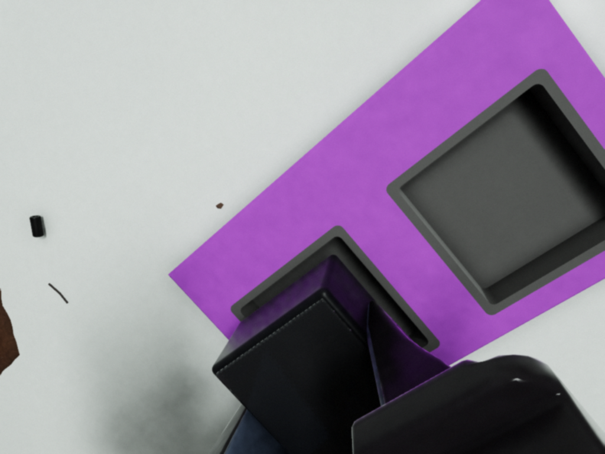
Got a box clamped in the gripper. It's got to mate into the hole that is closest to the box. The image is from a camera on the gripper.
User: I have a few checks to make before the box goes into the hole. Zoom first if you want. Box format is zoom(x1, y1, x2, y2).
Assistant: zoom(110, 94, 470, 454)
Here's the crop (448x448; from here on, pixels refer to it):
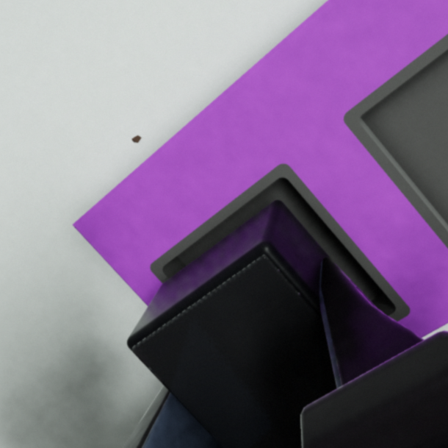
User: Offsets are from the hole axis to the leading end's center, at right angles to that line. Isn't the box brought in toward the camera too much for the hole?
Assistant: No
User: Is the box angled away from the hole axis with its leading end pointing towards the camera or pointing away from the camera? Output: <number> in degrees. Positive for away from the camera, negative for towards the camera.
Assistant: 0.4
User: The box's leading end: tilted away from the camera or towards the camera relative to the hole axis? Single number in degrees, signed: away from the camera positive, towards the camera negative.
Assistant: 0.4
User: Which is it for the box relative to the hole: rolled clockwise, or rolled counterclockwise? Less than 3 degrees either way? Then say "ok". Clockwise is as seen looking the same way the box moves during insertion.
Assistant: ok
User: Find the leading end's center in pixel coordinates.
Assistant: [271, 303]
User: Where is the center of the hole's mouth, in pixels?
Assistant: [275, 288]
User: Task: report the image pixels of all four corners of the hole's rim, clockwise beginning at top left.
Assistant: [159, 268], [283, 174], [398, 309], [267, 386]
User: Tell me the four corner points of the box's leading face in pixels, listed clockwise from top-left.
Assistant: [160, 284], [279, 195], [389, 324], [263, 398]
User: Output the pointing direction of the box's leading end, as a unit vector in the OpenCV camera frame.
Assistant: [0.17, -0.29, 0.94]
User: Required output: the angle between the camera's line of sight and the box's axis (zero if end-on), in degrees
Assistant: 32.8
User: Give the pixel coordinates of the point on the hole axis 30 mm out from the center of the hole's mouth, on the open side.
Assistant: [261, 352]
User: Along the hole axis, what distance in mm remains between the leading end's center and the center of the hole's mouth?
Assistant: 3.0 mm
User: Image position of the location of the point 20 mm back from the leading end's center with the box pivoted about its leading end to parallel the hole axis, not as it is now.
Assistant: [261, 346]
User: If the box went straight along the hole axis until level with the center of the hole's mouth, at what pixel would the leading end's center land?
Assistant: [272, 298]
